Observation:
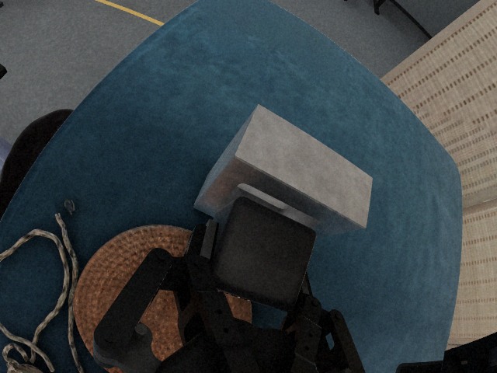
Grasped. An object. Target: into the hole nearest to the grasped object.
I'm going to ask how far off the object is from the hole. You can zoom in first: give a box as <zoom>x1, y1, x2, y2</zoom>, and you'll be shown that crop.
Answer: <zoom>190, 130, 360, 300</zoom>
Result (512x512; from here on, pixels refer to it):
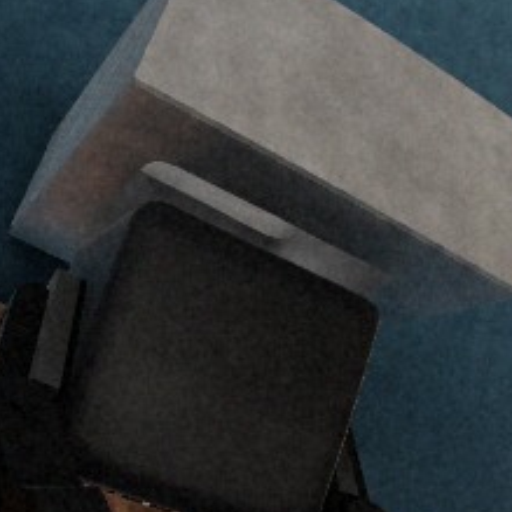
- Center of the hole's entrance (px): (216, 254)
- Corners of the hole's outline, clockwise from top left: (69, 230), (157, 154), (401, 281), (253, 317)
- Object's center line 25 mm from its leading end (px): (180, 366)
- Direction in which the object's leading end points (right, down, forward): [0.32, -0.88, 0.36]
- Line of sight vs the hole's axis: 70.8°
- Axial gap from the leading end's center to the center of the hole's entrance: 3.0 mm
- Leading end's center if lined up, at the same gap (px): (212, 265)
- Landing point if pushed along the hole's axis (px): (218, 255)
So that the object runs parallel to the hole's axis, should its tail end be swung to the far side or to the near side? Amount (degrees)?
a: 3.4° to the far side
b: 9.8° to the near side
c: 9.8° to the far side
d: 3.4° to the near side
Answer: d
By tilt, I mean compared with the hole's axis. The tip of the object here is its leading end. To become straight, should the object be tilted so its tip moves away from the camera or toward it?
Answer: It should be tilted so its tip moves away from the camera.
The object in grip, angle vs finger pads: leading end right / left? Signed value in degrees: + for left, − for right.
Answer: 1.2
